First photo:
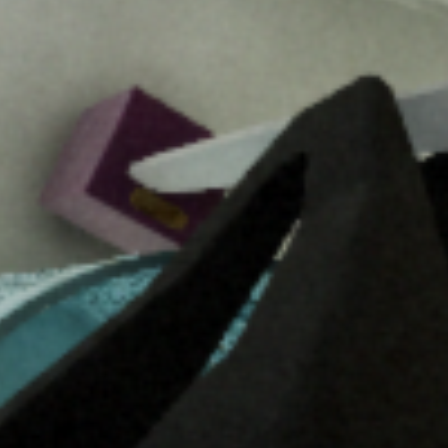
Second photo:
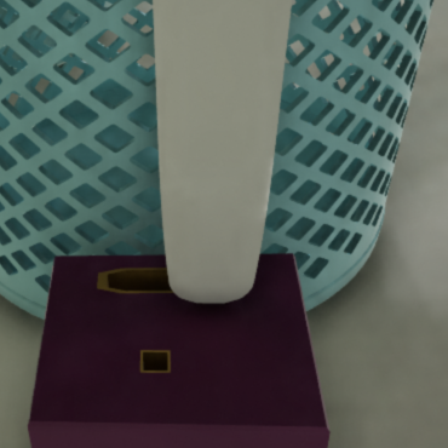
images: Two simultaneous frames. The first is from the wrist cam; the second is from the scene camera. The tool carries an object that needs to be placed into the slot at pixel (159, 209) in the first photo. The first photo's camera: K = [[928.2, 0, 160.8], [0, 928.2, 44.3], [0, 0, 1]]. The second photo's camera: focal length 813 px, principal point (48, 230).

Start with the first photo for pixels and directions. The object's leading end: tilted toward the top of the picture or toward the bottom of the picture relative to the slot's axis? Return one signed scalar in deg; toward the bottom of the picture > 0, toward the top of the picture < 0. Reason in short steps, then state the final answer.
Leading end at (143, 179)
50 mm back along its center line: (260, 157)
If it were straight, that would be at (262, 153)
The difference has a component of 3.5 px toward the bottom of the picture
At about 6.14 px/mm, that's 3.5 / 6.14 = 0.6 mm
Its tail end leans asin(0.6 / 50) = 1° that way, so its leading end points toward the top of the picture
=> -1
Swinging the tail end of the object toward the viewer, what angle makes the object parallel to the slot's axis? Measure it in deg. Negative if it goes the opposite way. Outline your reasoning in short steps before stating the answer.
If it were straight, the object would be seen about 23° from end-on
It's seen about 23° from end-on
Its tail end leans 23 - 23 = 0°
=> 0
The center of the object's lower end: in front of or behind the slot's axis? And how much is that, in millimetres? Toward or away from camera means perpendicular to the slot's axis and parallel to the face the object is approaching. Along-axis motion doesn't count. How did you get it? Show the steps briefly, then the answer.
The first photo: leading end at (143, 179), slot at (159, 209)
The second photo: leading end at (210, 298), slot at (155, 280)
Let g be the gap along the axis, d the offset away from the first photo's camera, and s the offset downward in the first photo
s ≈ -6.7 mm
In the first photo it looks -2.5 mm out along the axis: 0.41 g + 0.91 d + 0.04 s = -2.5
In the second photo it looks -2.2 mm out along the axis: 0.75 g - 0.39 d + 0.54 s = -2.2
Solving: g = 0.5 mm, d = -2.7 mm
=> 2.7 mm in front
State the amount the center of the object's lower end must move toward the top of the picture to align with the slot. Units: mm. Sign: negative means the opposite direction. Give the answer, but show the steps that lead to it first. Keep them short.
Leading end at (143, 179), slot at (159, 209)
Gap along the axis ≈ 0.6 mm
Pushed straight in, it lands at (142, 179)
Its miss has a component of 32.0 px toward the top of the picture
Scale that way ≈ 4.75 px/mm
Offset = 32.0 / 4.75 = 6.7 mm
=> -6.7
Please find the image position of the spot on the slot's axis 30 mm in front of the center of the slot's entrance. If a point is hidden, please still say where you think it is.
(225, 200)
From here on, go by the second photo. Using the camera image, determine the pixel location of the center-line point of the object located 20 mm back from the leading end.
(213, 148)
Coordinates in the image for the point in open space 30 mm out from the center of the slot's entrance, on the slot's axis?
(148, 47)
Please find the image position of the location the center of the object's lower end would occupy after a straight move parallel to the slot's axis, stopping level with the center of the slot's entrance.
(210, 301)
